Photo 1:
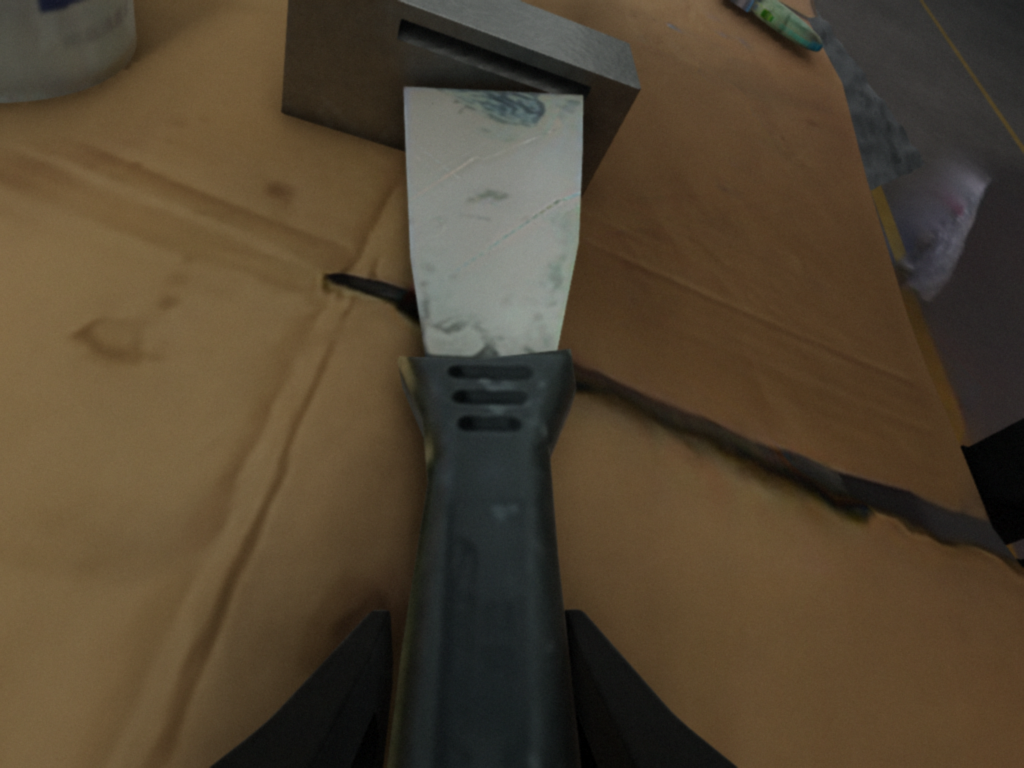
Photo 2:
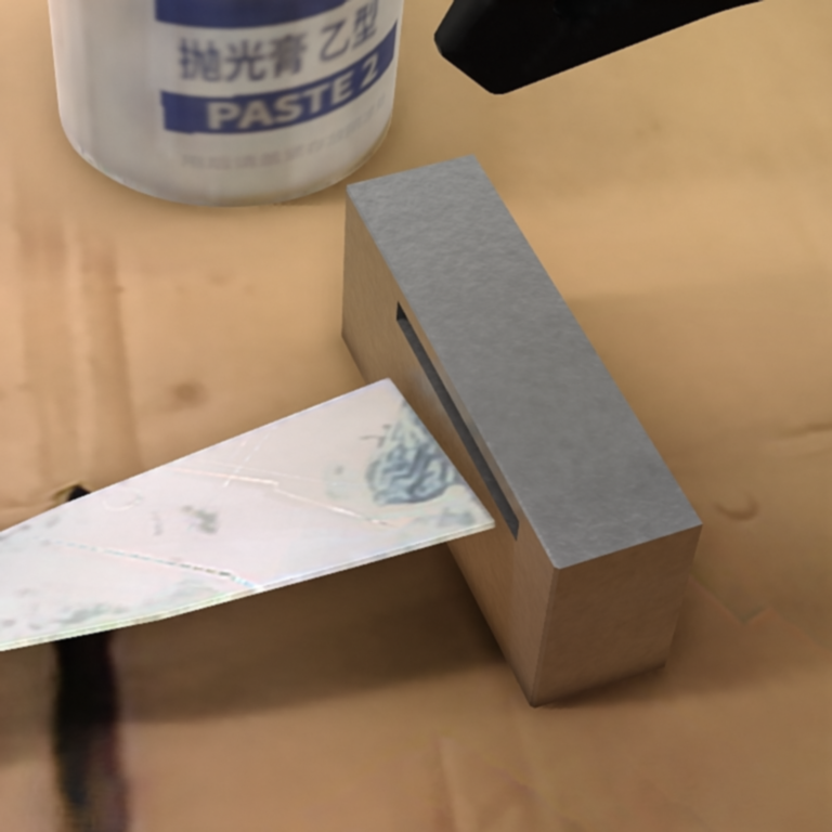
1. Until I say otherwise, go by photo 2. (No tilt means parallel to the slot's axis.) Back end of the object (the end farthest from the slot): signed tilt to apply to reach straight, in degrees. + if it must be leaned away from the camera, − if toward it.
-2°

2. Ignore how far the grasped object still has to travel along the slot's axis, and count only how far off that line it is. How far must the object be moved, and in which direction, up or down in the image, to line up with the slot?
4.7 mm up

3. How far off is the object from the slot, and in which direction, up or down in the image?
4.7 mm down

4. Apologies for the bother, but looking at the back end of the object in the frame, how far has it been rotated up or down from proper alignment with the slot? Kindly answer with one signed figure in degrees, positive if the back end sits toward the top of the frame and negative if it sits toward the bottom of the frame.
-2°

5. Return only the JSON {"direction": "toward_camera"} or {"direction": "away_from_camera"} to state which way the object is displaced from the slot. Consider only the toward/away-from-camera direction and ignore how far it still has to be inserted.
{"direction": "away_from_camera"}
